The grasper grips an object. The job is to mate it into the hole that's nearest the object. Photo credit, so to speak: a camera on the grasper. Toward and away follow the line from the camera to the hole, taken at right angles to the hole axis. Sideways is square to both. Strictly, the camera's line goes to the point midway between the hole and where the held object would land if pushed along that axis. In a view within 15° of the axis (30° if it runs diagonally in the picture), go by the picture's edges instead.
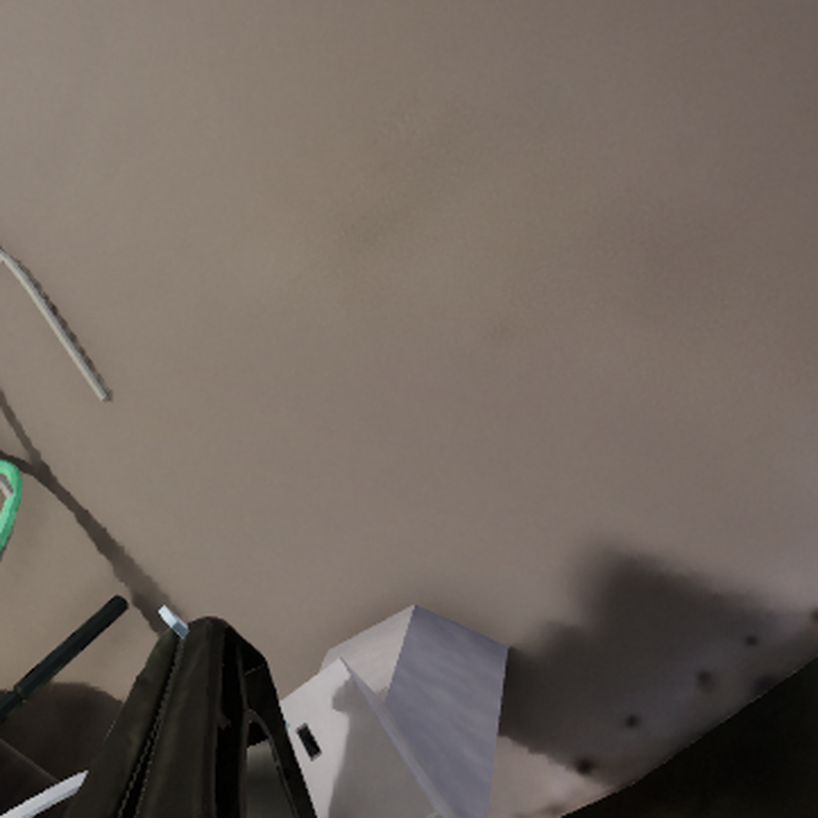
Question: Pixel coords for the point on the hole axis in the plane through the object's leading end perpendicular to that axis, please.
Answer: (281, 716)
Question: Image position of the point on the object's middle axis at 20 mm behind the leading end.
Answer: (212, 656)
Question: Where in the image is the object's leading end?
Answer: (280, 719)
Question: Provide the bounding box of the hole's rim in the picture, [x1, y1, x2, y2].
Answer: [297, 725, 320, 758]
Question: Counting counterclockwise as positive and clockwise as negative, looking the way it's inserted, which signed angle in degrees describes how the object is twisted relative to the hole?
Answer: 11°
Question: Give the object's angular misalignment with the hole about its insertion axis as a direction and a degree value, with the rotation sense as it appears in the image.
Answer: anticlockwise 11 deg
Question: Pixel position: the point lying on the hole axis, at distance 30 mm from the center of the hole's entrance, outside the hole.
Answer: (207, 649)
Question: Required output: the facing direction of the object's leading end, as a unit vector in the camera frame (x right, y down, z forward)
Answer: [0.54, 0.60, 0.59]
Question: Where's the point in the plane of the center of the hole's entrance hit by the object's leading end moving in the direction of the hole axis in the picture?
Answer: (308, 744)
